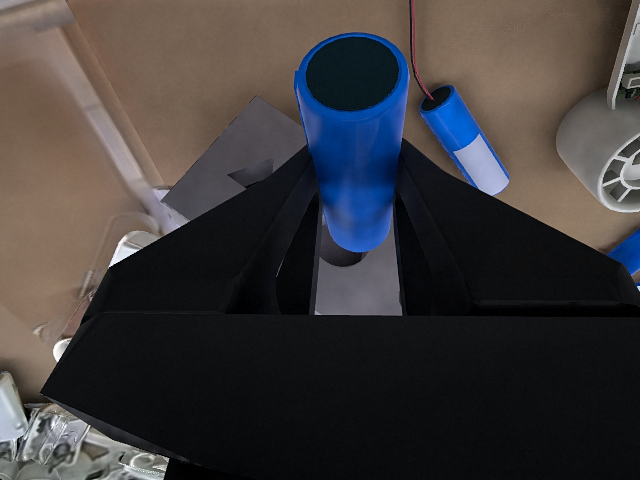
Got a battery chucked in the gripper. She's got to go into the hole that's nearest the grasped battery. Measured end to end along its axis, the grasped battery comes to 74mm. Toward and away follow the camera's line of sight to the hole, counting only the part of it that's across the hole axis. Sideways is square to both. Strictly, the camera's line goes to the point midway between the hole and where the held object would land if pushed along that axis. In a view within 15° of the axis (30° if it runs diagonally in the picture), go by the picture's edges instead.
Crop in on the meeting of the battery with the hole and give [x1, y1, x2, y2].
[290, 90, 550, 350]
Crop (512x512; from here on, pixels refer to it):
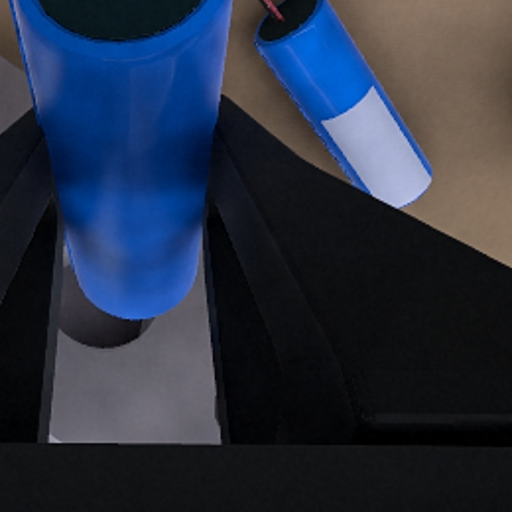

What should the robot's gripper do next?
Tilt the battery's tail end 13 deg right, pivoting on its leading end. Move the battery 3.2 mm left and 3.7 mm away from the camera. Then push it straight in.
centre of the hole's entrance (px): [101, 290]
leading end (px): [134, 265]
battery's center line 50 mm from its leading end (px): [126, 107]
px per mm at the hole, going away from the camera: 4.2
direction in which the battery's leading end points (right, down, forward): [0.11, 0.36, 0.93]
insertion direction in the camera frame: [-0.11, 0.27, 0.96]
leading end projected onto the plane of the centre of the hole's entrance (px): [105, 311]
